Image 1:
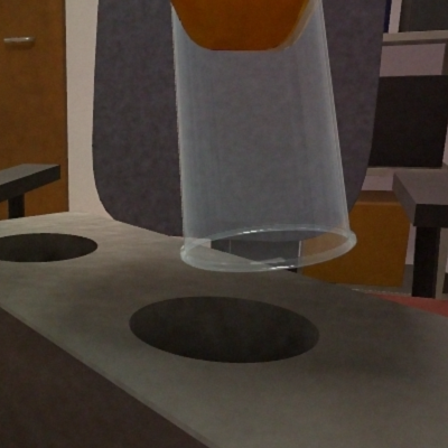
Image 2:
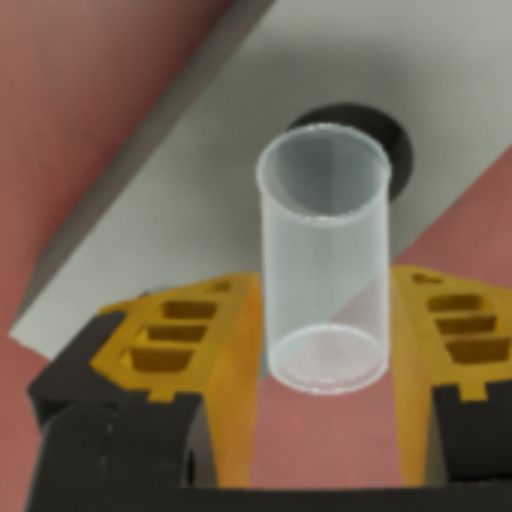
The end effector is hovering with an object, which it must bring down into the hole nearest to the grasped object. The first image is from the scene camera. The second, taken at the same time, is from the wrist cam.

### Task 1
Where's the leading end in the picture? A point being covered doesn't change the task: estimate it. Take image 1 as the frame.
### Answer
(264, 249)
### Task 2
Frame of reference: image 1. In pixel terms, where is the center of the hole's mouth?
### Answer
(220, 325)
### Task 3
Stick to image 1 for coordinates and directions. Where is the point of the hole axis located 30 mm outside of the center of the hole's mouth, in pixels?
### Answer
(228, 170)
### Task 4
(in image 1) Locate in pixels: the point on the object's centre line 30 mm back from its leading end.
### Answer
(250, 89)
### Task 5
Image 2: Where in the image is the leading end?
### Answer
(323, 173)
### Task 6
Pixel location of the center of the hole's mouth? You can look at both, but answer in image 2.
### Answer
(344, 162)
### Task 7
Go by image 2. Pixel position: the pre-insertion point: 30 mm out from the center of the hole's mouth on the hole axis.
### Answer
(347, 235)
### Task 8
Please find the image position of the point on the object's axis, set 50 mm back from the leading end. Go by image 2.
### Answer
(327, 341)
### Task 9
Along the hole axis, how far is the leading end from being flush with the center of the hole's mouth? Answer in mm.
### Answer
14 mm
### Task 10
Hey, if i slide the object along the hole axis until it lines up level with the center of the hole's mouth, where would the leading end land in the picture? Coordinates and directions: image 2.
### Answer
(323, 141)
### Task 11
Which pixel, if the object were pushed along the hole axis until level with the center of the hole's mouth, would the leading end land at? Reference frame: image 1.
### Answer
(259, 320)
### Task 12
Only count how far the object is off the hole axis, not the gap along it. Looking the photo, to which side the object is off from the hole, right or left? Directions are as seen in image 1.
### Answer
Right
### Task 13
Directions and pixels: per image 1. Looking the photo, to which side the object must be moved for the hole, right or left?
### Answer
Left
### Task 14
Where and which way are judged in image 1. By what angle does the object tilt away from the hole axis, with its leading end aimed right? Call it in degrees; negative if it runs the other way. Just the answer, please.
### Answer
8
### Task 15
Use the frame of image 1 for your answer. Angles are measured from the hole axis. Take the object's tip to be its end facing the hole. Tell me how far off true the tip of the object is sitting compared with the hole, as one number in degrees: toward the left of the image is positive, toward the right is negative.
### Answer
-8°
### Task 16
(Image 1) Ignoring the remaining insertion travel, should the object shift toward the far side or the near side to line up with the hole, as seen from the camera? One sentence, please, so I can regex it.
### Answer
It should shift toward the near side.
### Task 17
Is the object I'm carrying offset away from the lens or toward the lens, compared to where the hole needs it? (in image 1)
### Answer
It's offset away from the lens.
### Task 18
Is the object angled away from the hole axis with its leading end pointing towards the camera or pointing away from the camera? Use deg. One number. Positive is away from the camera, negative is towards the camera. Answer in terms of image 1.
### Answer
0
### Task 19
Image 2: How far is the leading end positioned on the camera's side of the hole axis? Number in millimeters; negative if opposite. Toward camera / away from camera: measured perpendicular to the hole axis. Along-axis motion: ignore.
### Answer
7
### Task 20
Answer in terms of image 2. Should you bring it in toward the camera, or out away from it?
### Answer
Out away from it
